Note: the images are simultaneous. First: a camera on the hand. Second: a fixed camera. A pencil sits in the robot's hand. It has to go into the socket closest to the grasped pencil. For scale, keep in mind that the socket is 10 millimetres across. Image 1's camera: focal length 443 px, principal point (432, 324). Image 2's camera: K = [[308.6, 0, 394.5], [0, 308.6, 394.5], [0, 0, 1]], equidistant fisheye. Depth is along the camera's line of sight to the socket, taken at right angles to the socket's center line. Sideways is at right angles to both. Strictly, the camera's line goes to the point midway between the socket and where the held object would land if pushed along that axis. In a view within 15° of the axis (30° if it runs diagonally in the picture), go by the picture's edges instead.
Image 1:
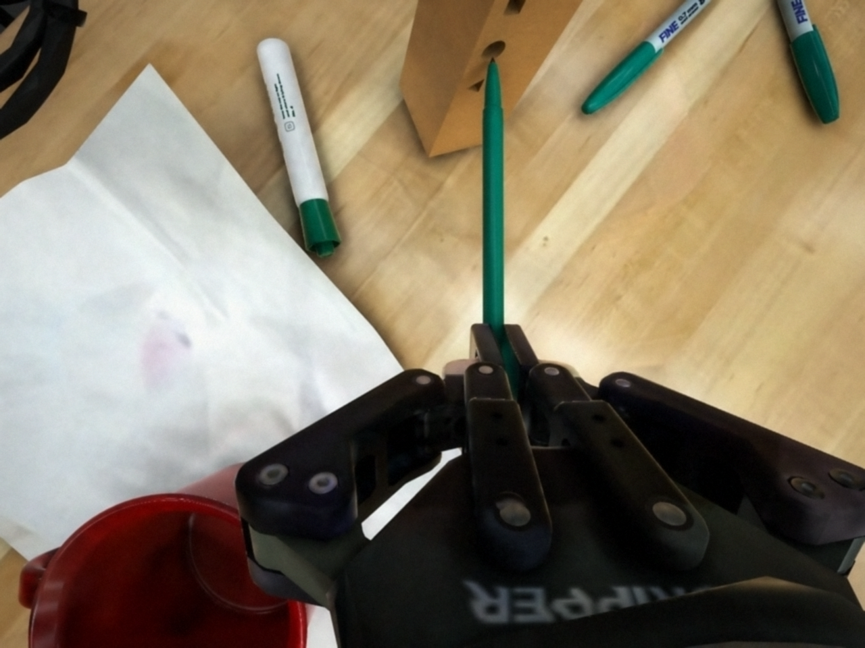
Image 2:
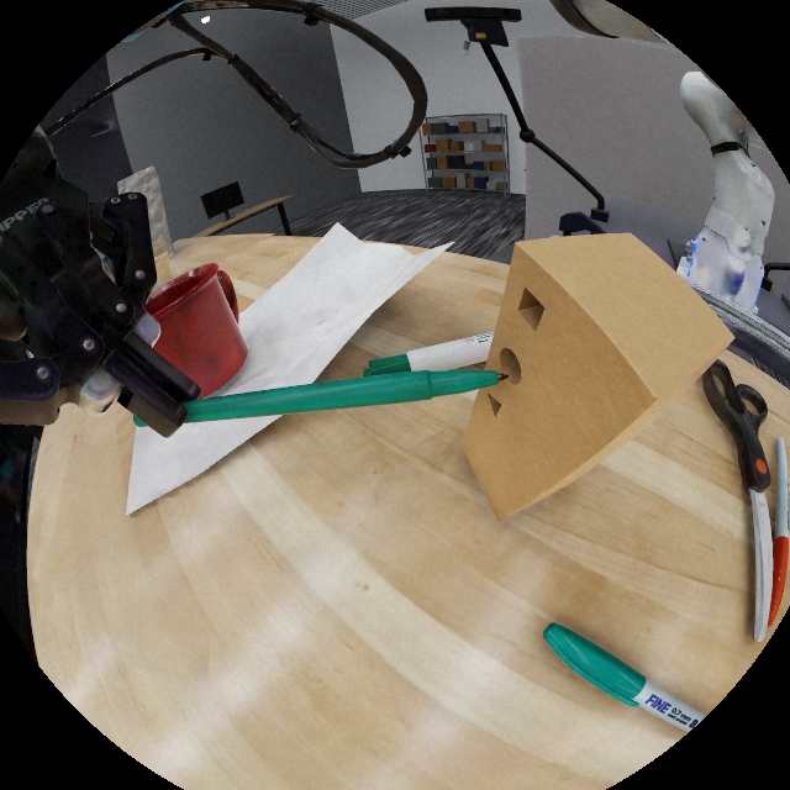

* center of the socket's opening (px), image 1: (493, 51)
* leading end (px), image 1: (492, 57)
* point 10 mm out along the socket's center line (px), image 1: (503, 73)
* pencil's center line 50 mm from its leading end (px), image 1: (493, 182)
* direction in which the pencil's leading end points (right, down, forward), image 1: [0.00, -1.00, 0.03]
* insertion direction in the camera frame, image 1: [-0.36, -0.93, 0.08]
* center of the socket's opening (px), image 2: (510, 366)
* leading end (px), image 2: (508, 376)
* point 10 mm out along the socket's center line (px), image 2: (477, 377)
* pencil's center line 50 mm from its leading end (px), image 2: (330, 395)
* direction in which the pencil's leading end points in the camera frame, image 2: [0.98, -0.10, -0.18]
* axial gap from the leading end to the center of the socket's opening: 0 mm
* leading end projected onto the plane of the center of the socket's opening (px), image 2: (509, 376)
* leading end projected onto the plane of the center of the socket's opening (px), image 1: (492, 56)
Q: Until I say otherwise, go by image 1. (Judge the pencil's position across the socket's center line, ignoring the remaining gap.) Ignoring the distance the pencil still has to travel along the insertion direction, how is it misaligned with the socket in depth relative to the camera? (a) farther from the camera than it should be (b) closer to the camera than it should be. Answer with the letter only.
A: a
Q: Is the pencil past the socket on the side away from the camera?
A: Yes
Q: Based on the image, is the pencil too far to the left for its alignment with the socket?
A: Yes
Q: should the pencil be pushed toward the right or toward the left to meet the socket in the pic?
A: toward the right
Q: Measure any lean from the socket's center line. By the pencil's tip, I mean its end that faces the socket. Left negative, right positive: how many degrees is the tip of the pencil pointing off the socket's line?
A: 21°
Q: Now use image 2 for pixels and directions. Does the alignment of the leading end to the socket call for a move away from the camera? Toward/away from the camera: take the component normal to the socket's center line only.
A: no
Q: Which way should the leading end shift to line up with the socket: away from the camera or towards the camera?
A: towards
